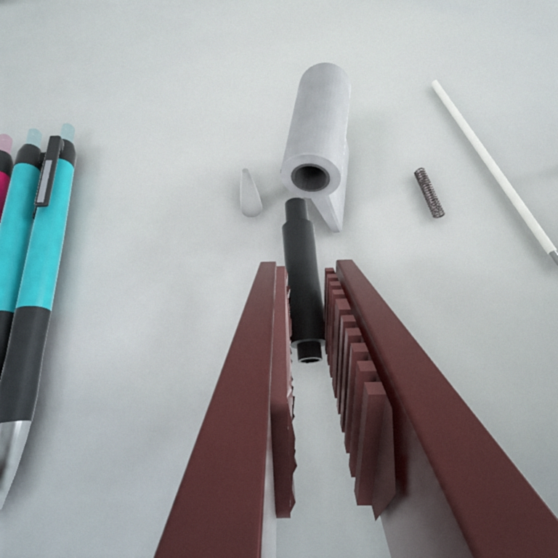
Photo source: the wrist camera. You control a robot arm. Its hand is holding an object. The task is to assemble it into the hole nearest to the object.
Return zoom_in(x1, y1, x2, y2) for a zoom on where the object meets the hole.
zoom_in(190, 110, 380, 300)
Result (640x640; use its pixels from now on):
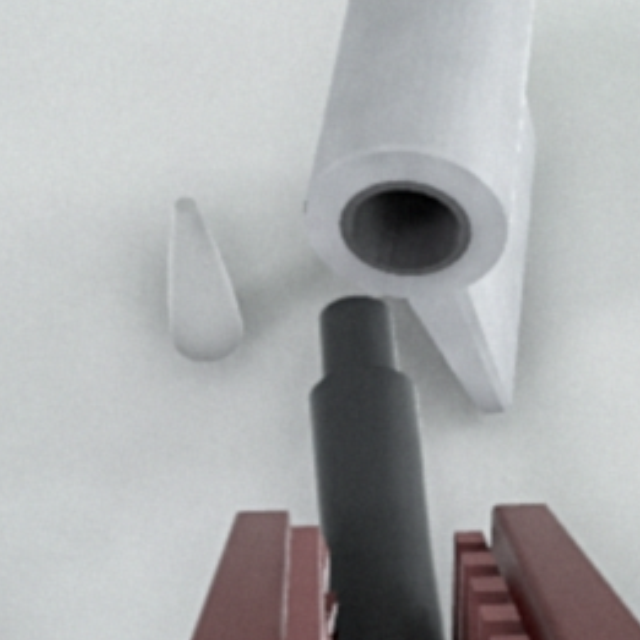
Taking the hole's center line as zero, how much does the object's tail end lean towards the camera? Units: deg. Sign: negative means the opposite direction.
3.1
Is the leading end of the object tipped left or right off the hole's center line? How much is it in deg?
12.0° left
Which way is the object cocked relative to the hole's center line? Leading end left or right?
Left
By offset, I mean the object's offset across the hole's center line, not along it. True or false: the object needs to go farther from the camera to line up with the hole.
False
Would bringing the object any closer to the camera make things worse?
No
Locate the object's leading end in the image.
x=354, y=320
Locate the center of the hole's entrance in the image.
x=404, y=230
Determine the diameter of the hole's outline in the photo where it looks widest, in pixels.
113
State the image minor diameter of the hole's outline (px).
80
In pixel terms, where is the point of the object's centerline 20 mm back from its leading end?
x=372, y=506
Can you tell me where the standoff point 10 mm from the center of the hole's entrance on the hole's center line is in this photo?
x=391, y=316
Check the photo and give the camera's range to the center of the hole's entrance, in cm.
10.3 cm
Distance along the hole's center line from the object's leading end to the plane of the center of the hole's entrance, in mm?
8 mm
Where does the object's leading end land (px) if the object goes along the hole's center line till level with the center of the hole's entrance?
x=367, y=250
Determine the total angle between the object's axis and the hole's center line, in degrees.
12.4
